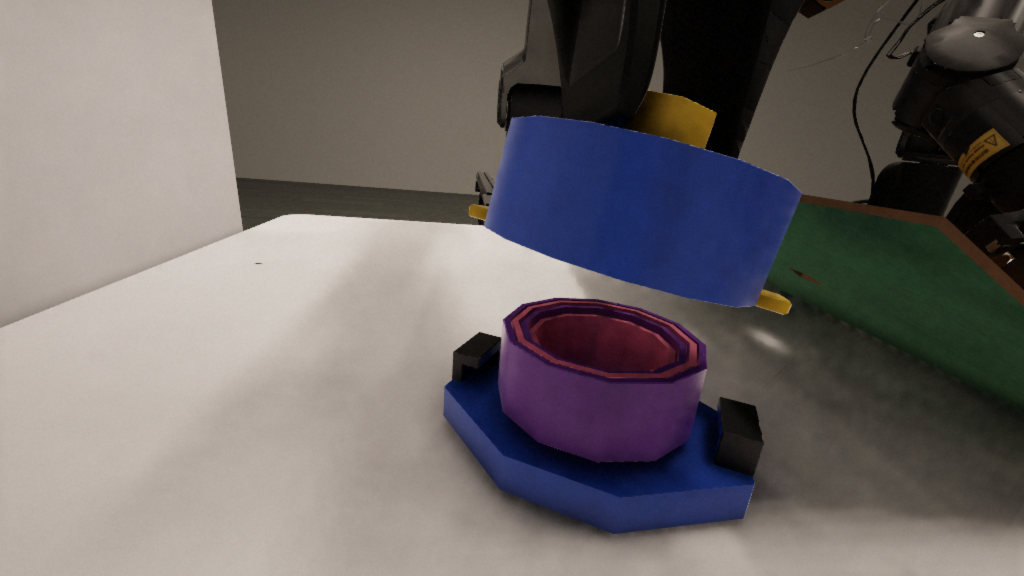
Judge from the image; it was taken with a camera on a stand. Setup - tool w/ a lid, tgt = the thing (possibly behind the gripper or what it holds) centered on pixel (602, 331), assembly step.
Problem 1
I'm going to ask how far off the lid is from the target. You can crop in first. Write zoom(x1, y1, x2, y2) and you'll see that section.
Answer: zoom(340, 60, 840, 560)
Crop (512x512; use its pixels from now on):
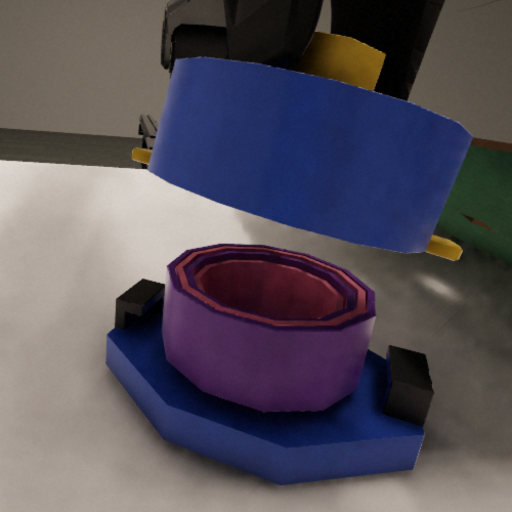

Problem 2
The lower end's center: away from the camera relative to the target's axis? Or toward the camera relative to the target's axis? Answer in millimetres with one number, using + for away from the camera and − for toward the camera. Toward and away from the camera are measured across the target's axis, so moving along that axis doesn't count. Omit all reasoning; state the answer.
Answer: -12

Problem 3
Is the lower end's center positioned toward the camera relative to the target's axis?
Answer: yes

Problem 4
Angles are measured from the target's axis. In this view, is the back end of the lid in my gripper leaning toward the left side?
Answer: No

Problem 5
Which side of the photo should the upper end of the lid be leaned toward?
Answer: The left.

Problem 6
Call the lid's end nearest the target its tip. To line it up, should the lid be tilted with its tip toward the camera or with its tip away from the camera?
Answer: Tilt it 7.2° with its tip away from the camera.

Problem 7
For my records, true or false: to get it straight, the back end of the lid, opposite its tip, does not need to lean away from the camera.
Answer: True
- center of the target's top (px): (268, 277)
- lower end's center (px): (277, 203)
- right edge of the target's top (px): (377, 296)
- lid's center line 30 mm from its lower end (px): (315, 88)
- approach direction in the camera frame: [-0.08, 0.95, 0.31]
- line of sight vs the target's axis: 67.7 deg
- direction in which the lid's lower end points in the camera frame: [-0.26, 0.94, 0.22]
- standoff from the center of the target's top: 26 mm
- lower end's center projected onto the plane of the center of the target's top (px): (263, 293)
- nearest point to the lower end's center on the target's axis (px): (282, 194)
